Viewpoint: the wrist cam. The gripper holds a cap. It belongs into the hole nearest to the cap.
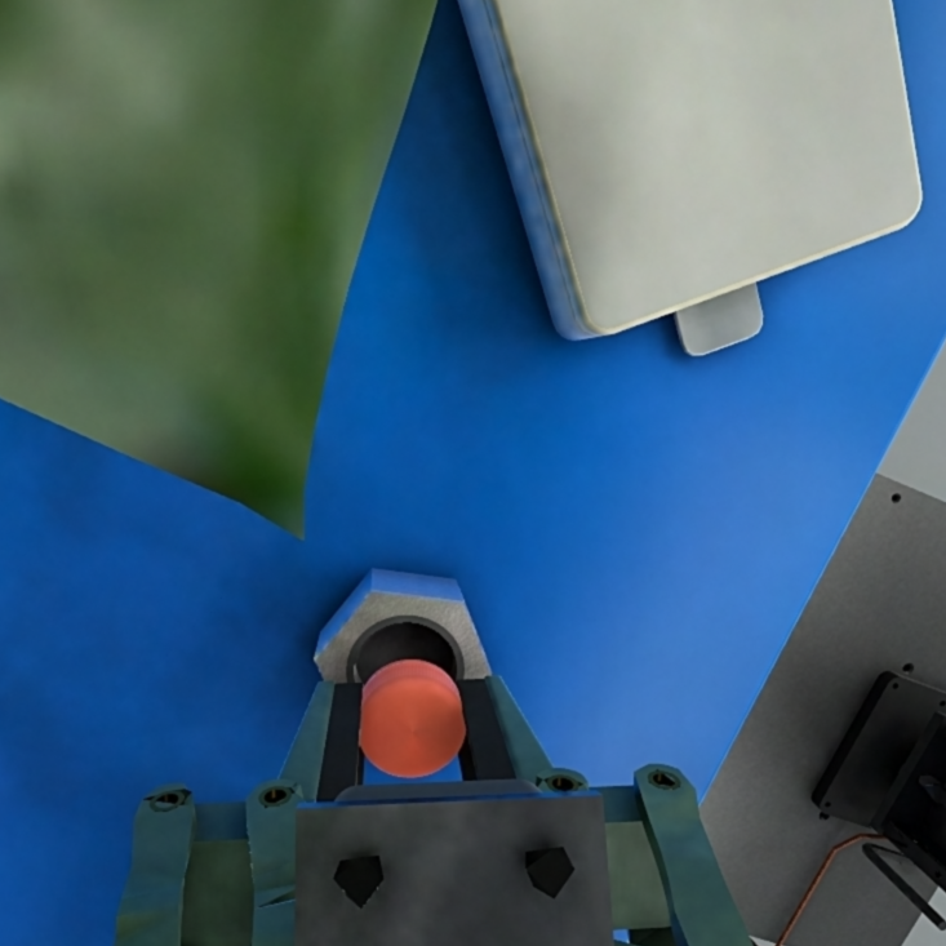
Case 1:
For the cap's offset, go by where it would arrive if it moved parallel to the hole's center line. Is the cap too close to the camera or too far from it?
Too far
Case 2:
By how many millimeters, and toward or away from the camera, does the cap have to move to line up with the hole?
4.5 mm toward the camera.
